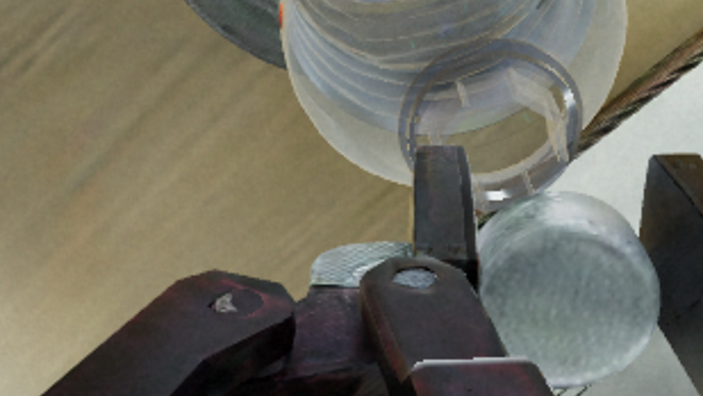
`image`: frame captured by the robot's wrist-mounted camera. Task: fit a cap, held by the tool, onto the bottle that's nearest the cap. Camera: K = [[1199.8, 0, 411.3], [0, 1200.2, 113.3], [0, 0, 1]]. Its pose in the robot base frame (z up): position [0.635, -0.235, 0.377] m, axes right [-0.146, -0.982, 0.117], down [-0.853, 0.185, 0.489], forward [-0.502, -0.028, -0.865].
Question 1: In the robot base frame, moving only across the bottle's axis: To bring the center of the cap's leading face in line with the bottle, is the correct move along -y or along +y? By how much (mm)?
+y, 3.4 mm
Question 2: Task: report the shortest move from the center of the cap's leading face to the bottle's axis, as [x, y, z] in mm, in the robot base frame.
[9.7, 3.4, 0.0]
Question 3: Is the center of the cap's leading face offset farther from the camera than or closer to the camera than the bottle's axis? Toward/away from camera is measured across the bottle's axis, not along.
Farther
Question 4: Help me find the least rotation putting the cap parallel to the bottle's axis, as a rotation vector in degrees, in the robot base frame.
[2, -7, 0]
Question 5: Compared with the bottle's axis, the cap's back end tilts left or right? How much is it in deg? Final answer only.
Left, 0.6°
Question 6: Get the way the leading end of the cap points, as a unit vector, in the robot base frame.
[-0.12, -0.03, -0.99]
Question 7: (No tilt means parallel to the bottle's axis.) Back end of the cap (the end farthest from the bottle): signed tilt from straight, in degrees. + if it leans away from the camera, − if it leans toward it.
-6.9°
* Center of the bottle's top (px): [500, 154]
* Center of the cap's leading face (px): [554, 273]
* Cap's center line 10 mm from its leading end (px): [567, 311]
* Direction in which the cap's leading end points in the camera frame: [-0.07, -0.39, 0.92]
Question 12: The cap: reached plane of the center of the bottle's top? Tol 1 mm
No
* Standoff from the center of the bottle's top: 18.1 mm
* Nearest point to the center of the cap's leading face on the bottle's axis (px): [524, 222]
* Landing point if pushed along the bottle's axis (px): [528, 202]
